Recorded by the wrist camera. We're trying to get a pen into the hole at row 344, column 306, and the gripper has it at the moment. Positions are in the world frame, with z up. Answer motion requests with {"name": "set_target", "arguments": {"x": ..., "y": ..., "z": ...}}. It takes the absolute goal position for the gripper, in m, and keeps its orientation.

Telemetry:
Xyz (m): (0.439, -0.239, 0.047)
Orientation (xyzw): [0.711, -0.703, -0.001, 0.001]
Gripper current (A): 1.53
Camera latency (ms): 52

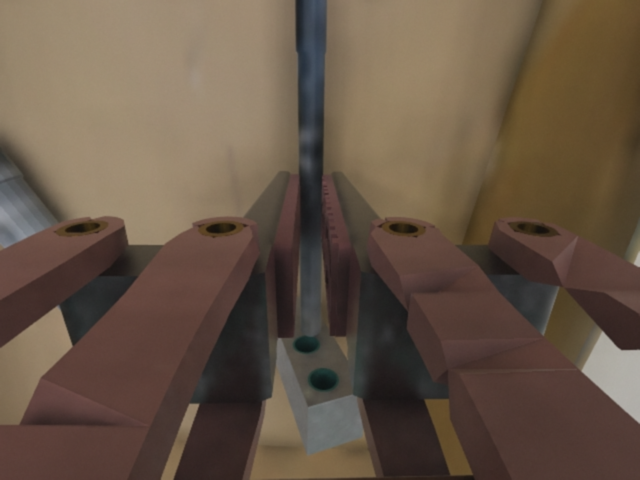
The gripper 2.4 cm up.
{"name": "set_target", "arguments": {"x": 0.439, "y": -0.239, "z": 0.071}}
